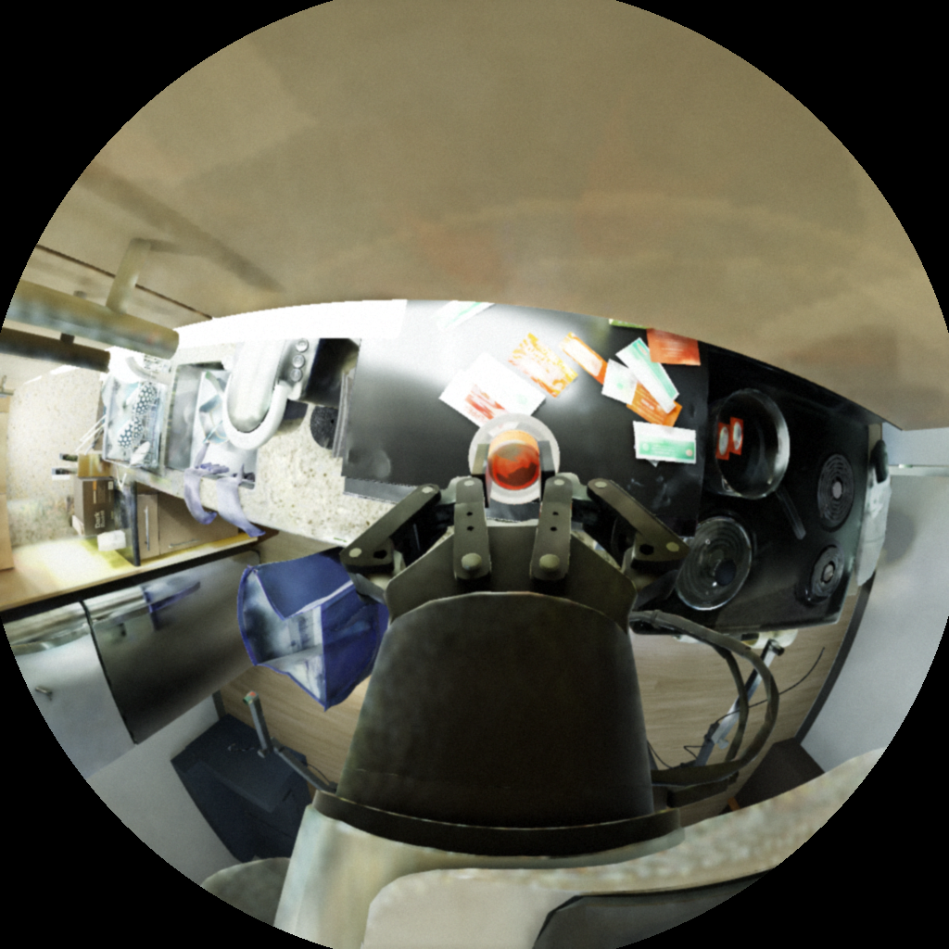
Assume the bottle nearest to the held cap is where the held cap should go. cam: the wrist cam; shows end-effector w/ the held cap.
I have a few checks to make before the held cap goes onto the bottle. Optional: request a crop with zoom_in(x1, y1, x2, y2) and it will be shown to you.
zoom_in(460, 390, 570, 500)
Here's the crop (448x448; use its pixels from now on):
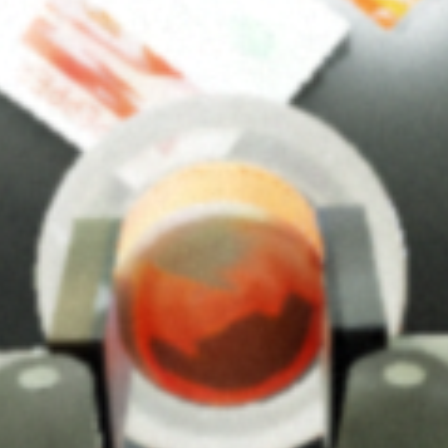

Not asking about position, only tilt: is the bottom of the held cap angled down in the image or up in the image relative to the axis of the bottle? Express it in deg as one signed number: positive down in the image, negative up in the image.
-23

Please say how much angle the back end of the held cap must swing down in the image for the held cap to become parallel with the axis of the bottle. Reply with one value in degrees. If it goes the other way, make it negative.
-23

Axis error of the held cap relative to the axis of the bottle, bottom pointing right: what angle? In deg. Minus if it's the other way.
-1

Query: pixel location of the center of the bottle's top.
[218, 269]

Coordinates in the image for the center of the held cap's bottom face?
[221, 262]

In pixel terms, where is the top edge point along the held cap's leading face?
[221, 161]

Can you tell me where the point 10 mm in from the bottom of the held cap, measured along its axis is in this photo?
[221, 289]

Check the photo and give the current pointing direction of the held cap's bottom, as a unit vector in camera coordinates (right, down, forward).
[0.10, -0.41, 0.91]

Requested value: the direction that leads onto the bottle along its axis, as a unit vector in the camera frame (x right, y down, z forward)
[0.13, -0.03, 0.99]

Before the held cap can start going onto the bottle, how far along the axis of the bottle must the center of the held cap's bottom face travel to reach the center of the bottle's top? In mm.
Can't tell exactly from nearly end-on: probably 0 to 22 mm. A side view would settle it.

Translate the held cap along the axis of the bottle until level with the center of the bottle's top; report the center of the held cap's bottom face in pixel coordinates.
[222, 265]

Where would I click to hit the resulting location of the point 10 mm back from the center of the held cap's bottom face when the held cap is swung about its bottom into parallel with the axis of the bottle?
[220, 260]

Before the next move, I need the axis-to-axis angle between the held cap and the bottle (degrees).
23
